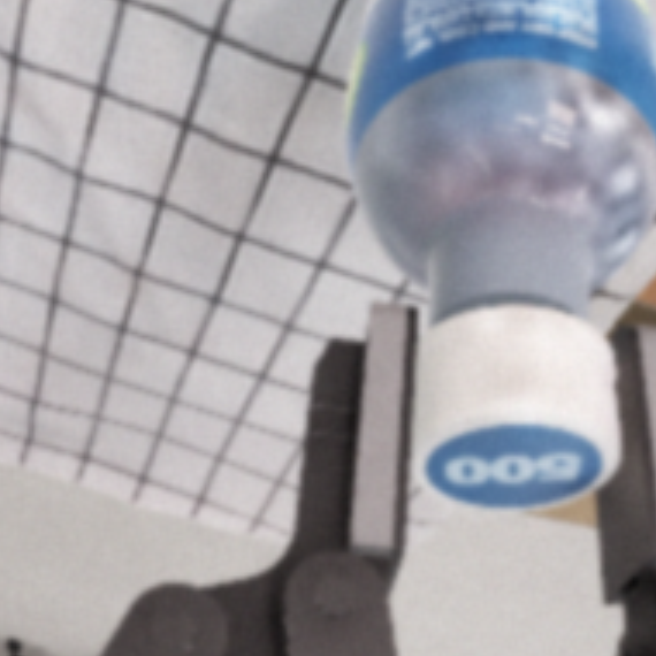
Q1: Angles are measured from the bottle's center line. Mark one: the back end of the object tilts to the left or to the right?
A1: right

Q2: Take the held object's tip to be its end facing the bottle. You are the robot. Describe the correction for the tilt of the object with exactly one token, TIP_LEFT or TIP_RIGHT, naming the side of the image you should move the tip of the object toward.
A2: TIP_RIGHT

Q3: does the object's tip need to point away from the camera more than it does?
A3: yes
